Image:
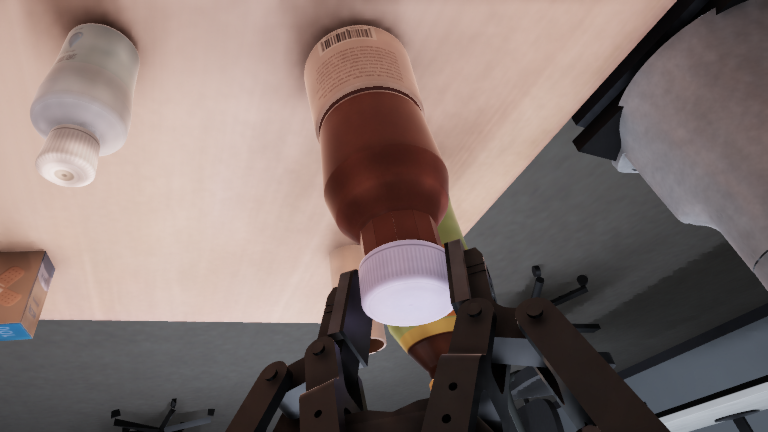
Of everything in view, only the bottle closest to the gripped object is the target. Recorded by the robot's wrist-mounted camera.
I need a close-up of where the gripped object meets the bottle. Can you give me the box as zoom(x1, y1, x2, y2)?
zoom(320, 170, 480, 330)
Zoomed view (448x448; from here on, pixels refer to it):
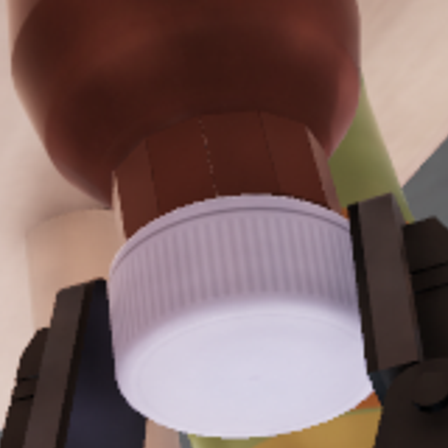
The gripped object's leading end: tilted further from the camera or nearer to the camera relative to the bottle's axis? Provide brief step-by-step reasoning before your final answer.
If it were straight, the gripped object would be seen about 61° from end-on
It's seen about 56° from end-on
Its back end leans 61 - 56 = 5° nearer to the camera, so its leading end points further from the camera
Final answer: Further
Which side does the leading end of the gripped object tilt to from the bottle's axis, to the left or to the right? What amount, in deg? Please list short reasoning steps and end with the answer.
Leading end at [240, 271]
10 mm back along its center line: [246, 326]
If it were straight, that would be at [252, 328]
The difference has a component of 6.3 px to the left
At about 6.6 px/mm, that's 6.3 / 6.6 = 1.0 mm
Its back end leans asin(1.0 / 10) = 6° that way, so its leading end points to the right
Final answer: Right, 6°
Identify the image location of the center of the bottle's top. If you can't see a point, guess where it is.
[235, 257]
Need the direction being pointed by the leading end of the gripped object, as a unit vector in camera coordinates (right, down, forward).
[-0.06, -0.75, 0.65]
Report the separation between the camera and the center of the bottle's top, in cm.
19.2 cm
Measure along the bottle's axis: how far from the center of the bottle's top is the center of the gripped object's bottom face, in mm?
2.5 mm
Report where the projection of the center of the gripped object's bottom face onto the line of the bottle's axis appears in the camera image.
[238, 271]
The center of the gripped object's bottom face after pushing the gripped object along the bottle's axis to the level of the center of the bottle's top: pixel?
[237, 257]
